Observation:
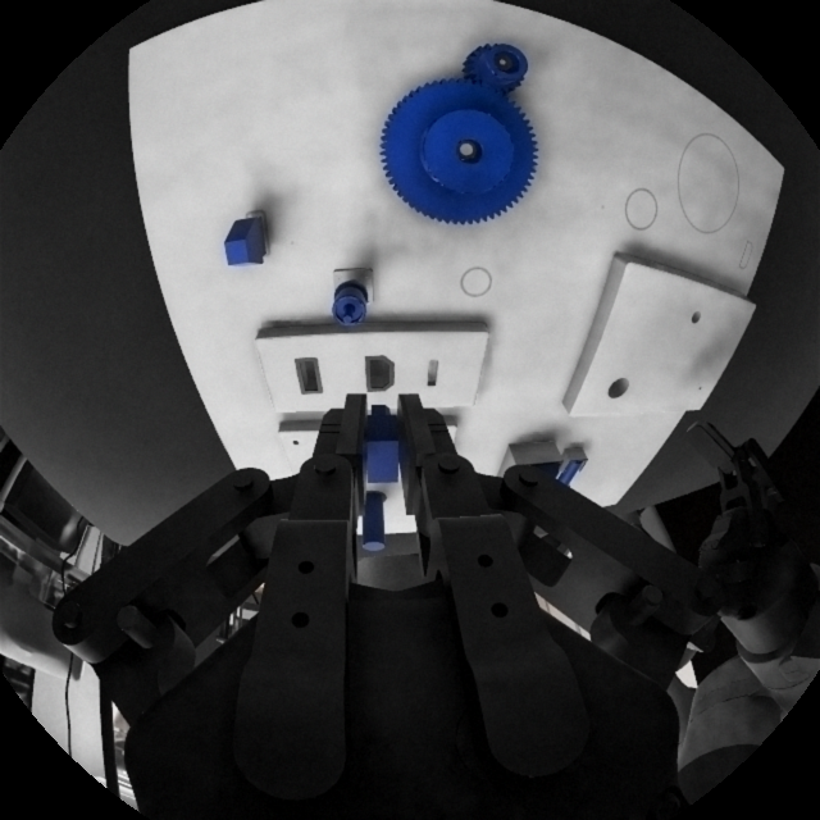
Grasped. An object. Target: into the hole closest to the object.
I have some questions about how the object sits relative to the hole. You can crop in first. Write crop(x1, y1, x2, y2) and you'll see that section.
crop(280, 260, 510, 490)
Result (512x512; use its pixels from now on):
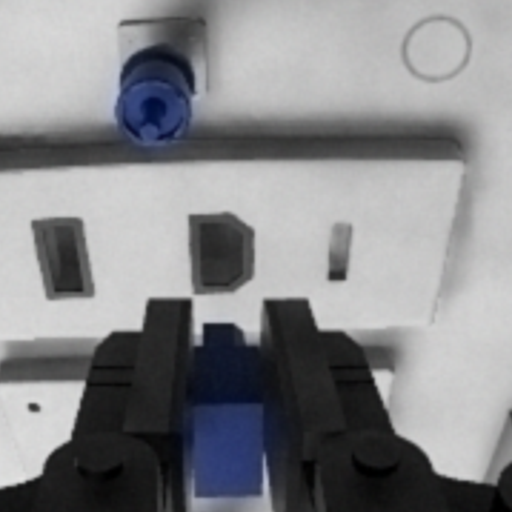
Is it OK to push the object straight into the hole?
Not yet. Swing the object's tail end 8° away from the viewer, pivoting on its leading end. Shift the object 0.6 mm to the right and 3.8 mm away from the viewer. Then slide it straight in.
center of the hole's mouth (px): (222, 255)
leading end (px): (222, 359)
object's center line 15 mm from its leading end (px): (225, 410)
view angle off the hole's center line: 37°
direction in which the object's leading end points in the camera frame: [-0.10, -0.57, 0.81]
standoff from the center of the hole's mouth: 37.5 mm
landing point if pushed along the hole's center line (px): (219, 242)
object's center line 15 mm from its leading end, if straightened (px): (225, 419)
